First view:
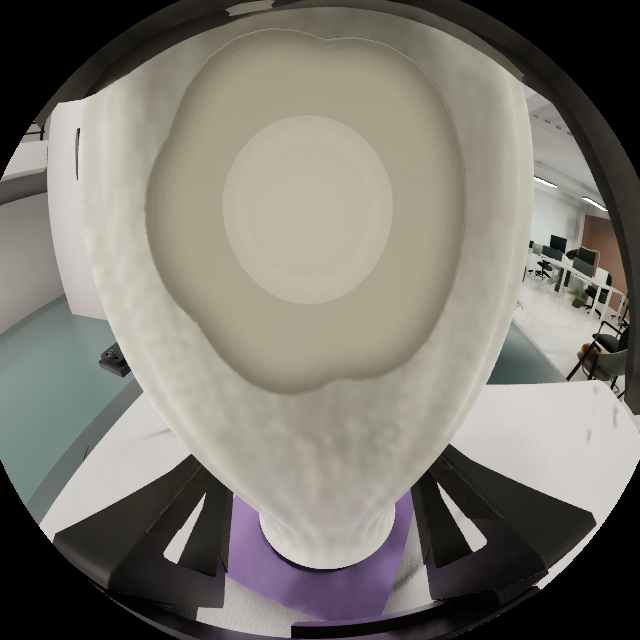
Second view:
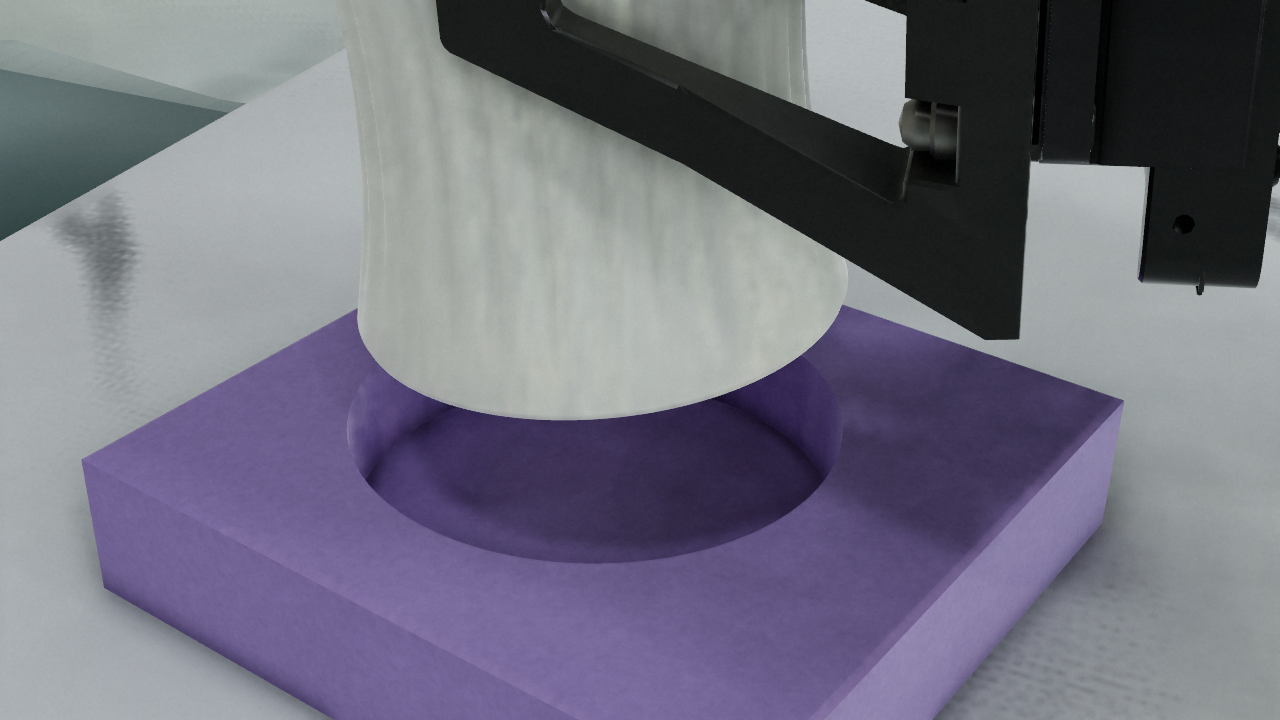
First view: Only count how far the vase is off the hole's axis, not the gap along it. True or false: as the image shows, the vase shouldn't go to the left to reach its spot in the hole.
False
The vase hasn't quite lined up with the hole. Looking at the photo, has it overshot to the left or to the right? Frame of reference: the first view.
It has overshot to the right.
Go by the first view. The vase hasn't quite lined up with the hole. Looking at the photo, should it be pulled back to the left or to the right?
It should be pulled back to the left.
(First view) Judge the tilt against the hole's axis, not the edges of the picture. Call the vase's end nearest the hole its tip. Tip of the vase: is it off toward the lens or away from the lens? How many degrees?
Toward the lens, 5°
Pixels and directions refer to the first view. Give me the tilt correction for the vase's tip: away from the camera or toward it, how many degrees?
Away from the camera, 5°
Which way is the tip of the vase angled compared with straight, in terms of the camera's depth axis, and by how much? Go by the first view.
Toward the camera, 5°
